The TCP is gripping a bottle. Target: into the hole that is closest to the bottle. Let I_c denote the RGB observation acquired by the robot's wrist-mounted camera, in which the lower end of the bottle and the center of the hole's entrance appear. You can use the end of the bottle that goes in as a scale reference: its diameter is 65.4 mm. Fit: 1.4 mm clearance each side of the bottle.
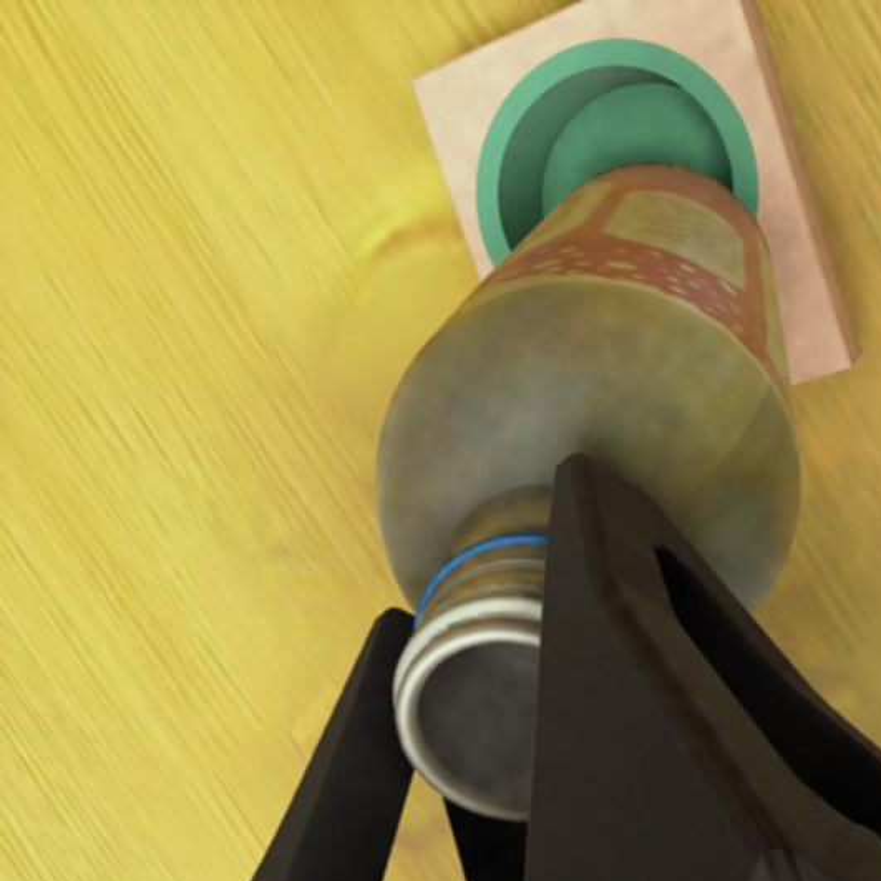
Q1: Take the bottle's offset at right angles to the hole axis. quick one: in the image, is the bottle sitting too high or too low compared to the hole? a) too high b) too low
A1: b
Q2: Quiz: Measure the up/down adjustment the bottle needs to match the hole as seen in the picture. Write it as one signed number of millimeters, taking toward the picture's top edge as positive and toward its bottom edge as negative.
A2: +24 mm
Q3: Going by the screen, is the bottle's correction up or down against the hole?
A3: The correction is up on the screen.
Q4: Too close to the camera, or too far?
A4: Too close.
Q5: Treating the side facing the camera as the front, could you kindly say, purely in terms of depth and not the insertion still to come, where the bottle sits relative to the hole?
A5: In front of it
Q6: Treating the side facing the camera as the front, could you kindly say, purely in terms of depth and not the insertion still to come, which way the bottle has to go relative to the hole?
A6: Toward the back
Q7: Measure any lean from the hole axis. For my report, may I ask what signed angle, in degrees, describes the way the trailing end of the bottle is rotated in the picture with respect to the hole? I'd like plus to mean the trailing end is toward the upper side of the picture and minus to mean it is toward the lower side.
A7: -11°
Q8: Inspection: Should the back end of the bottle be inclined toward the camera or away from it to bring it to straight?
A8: The back end should be inclined 11° away from the camera.
